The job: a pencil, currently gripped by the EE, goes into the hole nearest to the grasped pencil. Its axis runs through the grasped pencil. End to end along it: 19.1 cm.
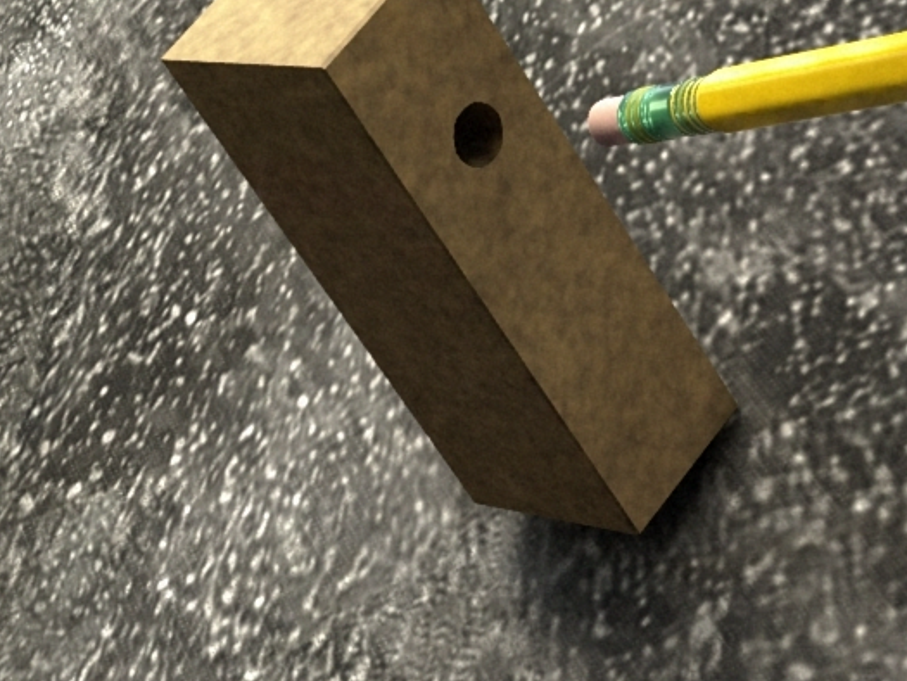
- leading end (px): [604, 123]
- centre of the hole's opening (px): [478, 134]
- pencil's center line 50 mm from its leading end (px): [857, 75]
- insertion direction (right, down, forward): [-0.63, -0.08, 0.78]
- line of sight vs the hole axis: 41 deg
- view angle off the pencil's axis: 37 deg
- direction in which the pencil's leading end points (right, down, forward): [-0.53, 0.07, 0.85]
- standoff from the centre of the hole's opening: 26.4 mm
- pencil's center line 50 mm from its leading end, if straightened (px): [894, 142]
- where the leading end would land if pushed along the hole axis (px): [470, 115]
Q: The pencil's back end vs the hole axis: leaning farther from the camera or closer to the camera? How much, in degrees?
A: closer, 7 deg
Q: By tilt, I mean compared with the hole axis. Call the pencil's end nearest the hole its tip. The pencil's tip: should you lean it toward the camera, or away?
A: toward
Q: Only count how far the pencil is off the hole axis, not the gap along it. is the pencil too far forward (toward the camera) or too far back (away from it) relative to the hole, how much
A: too far forward, 1.7 mm
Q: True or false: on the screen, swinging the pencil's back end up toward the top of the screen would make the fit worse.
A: True
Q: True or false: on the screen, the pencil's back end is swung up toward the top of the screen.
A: True
